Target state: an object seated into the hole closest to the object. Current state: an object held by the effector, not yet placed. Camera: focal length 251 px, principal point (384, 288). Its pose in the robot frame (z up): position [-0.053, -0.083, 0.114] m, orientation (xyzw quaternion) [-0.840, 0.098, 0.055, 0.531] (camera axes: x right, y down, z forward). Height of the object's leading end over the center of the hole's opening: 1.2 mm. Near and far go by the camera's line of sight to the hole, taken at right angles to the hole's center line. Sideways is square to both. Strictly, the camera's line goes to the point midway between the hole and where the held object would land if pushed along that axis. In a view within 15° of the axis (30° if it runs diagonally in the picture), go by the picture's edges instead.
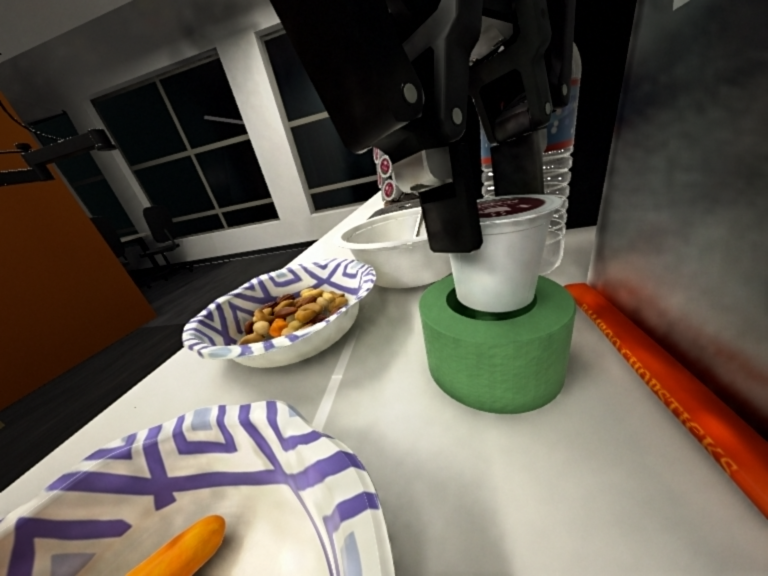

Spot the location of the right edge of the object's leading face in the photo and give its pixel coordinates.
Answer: (533, 295)
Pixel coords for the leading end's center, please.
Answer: (493, 294)
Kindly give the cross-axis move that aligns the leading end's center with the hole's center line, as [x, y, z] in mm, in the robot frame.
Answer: [-2.0, 1.1, 0.0]
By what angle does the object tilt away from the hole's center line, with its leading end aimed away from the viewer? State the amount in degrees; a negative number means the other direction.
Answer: -1
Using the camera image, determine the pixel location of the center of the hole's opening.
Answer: (488, 296)
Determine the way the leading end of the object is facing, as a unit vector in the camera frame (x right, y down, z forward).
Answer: [0.19, 0.89, 0.42]
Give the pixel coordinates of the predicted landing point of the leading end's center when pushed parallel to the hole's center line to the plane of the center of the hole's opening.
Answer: (493, 296)
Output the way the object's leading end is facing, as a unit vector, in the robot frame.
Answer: [-0.01, -0.01, -1.00]
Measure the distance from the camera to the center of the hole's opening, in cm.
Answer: 14.2 cm
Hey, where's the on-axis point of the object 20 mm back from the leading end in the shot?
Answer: (493, 258)
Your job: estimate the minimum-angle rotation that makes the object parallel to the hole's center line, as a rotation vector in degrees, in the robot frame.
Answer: [0, -1, 0]
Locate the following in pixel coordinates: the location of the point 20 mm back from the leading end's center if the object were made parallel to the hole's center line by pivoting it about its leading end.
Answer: (492, 258)
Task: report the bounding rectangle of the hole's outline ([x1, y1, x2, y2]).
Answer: [446, 278, 537, 320]
